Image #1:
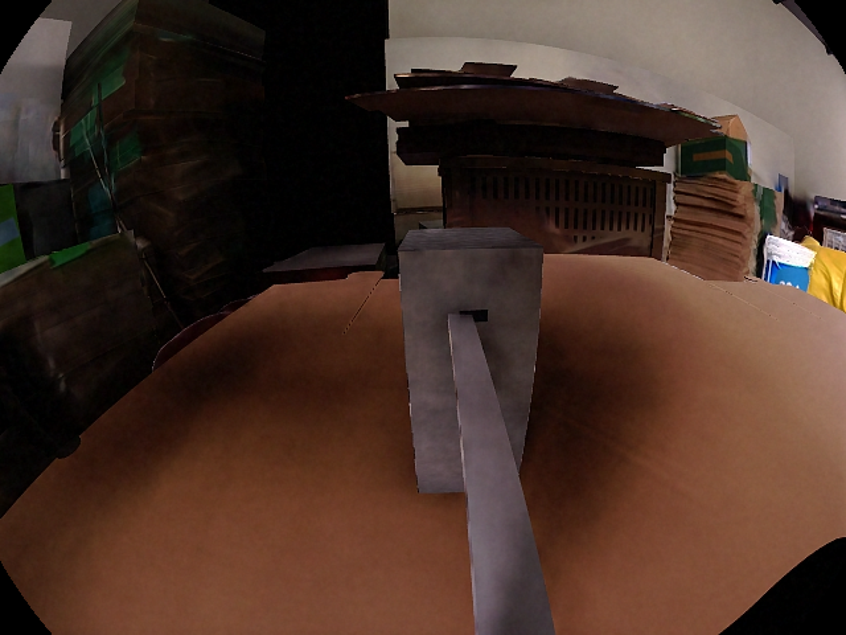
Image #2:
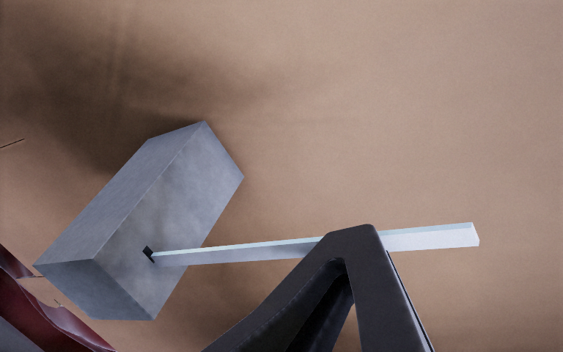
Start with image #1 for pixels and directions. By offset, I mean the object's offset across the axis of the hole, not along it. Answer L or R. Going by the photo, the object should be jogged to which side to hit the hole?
R
